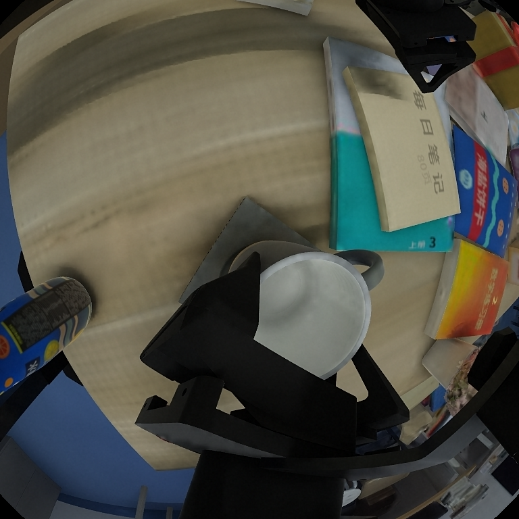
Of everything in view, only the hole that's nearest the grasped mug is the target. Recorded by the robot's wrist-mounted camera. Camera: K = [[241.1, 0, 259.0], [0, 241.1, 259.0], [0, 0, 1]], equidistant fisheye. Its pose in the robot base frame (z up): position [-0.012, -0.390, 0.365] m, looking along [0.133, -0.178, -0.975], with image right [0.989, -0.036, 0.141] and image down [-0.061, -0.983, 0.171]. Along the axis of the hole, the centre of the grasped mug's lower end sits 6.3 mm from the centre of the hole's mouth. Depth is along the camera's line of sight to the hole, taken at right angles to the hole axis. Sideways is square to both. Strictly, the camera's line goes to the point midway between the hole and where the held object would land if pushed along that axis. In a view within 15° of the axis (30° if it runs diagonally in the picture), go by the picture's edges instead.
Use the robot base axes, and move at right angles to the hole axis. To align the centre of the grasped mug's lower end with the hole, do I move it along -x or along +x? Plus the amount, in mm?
6.4 mm -x
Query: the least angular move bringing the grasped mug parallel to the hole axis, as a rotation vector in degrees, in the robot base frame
[0, -1, 0]
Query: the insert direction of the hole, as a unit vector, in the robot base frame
[0.00, 0.00, -1.00]
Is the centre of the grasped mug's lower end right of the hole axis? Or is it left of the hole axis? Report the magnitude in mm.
8.0 mm right
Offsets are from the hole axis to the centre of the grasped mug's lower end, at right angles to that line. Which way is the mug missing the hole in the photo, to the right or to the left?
It's missing it to the right.
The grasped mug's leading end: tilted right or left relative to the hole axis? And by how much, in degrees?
1° left
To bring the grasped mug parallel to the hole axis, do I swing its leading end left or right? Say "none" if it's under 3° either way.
none
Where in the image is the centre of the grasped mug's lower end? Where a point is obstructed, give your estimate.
[267, 280]
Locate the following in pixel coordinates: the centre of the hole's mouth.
[259, 284]
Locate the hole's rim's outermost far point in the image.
[279, 317]
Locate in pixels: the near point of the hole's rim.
[238, 248]
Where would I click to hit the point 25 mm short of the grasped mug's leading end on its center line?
[273, 288]
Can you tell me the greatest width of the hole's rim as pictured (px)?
83
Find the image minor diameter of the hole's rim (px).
78
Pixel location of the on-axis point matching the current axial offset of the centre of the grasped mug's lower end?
[260, 286]
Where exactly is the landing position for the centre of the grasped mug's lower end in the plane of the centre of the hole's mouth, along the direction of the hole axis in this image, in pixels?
[266, 279]
